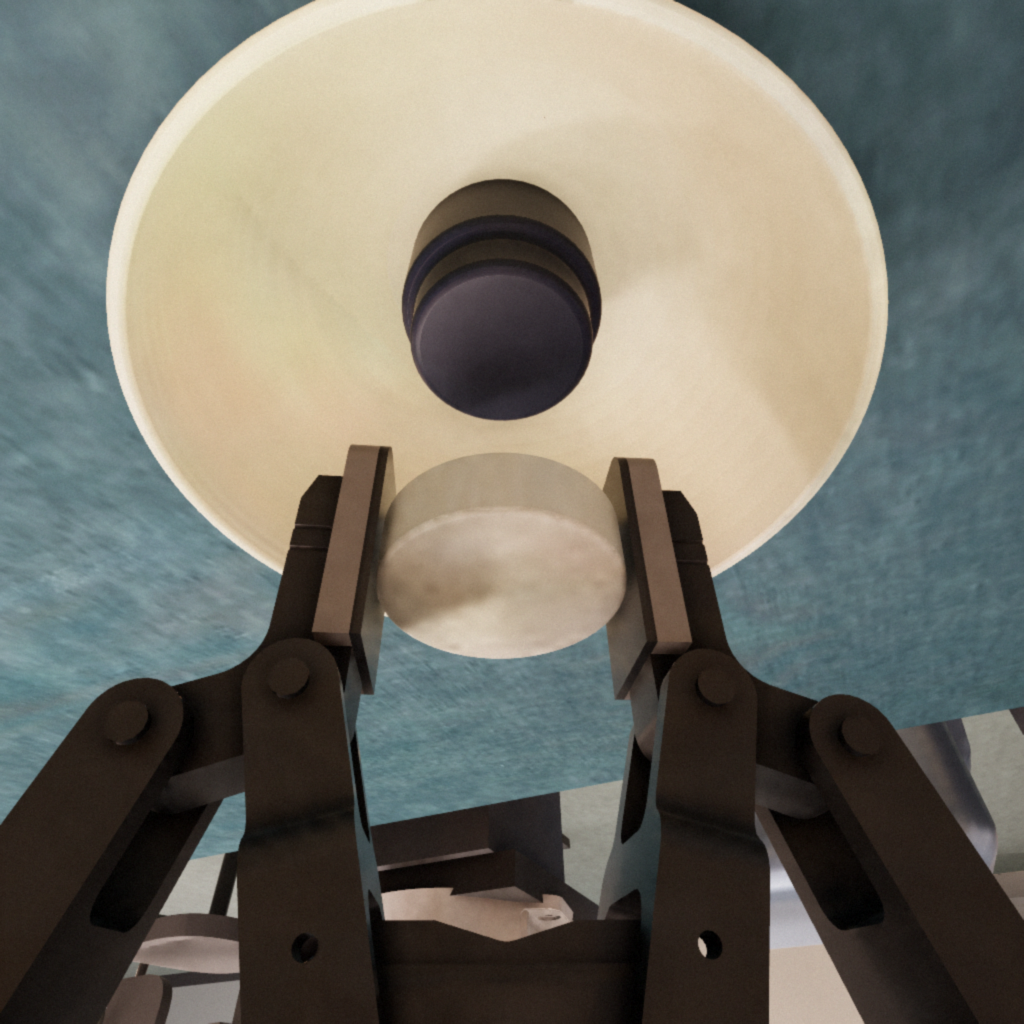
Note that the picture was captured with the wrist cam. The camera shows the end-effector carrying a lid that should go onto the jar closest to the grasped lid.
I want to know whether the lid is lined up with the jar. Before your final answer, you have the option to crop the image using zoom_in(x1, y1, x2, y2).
zoom_in(180, 100, 790, 710)
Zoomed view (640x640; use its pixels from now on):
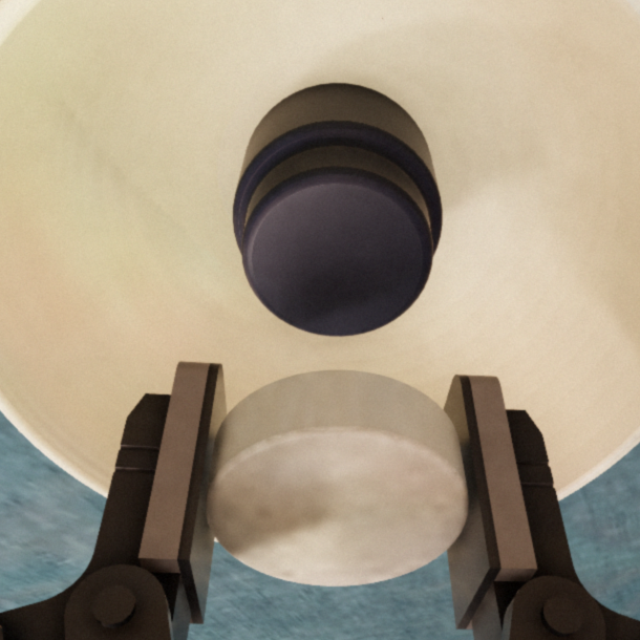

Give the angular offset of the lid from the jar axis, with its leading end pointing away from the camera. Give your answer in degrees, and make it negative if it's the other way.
-1

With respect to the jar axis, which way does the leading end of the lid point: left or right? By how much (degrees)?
left, 1 degree

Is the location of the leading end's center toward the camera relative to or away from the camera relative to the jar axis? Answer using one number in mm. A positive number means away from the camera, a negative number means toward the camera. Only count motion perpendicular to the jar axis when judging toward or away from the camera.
16.6

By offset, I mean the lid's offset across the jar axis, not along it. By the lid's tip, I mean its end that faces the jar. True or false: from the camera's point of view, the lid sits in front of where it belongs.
False

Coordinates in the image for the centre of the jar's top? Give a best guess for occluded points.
[337, 265]

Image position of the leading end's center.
[337, 458]

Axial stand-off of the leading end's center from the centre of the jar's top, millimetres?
31.3 mm

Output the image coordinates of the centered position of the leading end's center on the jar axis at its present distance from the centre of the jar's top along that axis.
[337, 383]

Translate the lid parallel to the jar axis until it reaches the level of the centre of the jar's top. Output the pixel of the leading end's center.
[337, 338]
